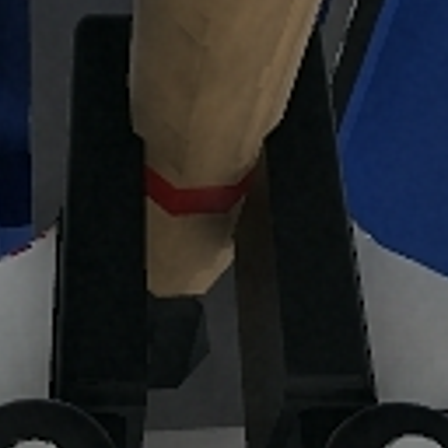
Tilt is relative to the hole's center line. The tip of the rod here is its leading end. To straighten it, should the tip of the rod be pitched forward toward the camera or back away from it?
The tip should be pitched forward toward the camera.
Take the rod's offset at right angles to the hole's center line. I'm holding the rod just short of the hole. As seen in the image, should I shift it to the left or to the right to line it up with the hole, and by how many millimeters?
To the left, 1.6 mm
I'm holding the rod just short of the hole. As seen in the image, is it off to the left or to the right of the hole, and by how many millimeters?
To the right, 1.6 mm
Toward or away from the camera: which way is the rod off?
Away from the camera
